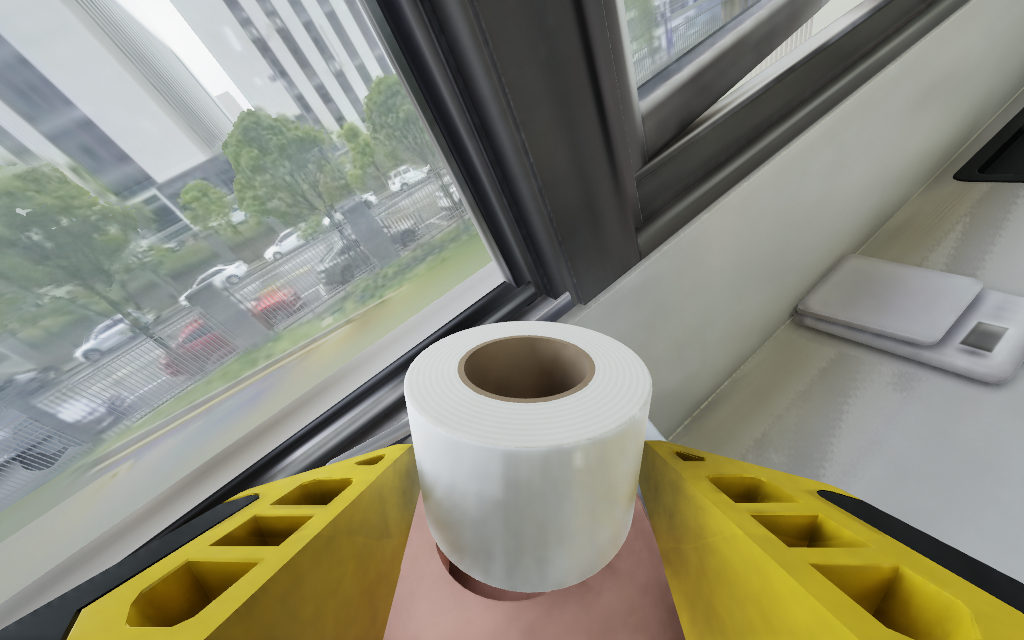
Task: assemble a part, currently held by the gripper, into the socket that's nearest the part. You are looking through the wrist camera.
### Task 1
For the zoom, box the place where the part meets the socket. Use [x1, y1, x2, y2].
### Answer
[230, 150, 720, 640]
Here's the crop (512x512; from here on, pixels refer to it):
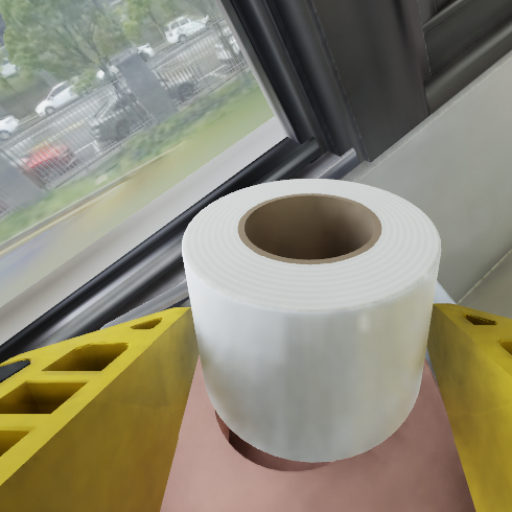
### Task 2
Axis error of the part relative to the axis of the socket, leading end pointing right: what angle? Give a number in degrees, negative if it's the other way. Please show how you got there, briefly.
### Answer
Leading end at (310, 343)
30 mm back along its center line: (309, 260)
If it were straight, that would be at (295, 261)
The difference has a component of 13.5 px right
At about 3.64 px/mm, that's 13.5 / 3.64 = 3.7 mm
Its rear end leans asin(3.7 / 30) = 7° that way, so its leading end points left
Answer: -7
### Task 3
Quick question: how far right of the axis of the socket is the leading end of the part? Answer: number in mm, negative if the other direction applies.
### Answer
5.4
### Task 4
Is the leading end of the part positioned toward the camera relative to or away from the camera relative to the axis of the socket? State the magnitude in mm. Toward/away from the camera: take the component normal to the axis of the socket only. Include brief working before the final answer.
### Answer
Leading end at (310, 343), socket at (299, 370)
Gap along the axis ≈ 28.1 mm
Pushed straight in, it lands at (321, 406)
Its miss has a component of 39.6 px toward the camera
Scale that way ≈ 2.63 px/mm
Offset = 39.6 / 2.63 = 15.1 mm
Answer: Toward, 15.1 mm
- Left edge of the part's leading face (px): (203, 357)
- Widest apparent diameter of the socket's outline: 179 px
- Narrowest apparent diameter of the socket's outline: 158 px
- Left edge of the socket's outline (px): (213, 390)
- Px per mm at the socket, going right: 2.7
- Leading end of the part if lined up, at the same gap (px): (287, 312)
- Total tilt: 7°
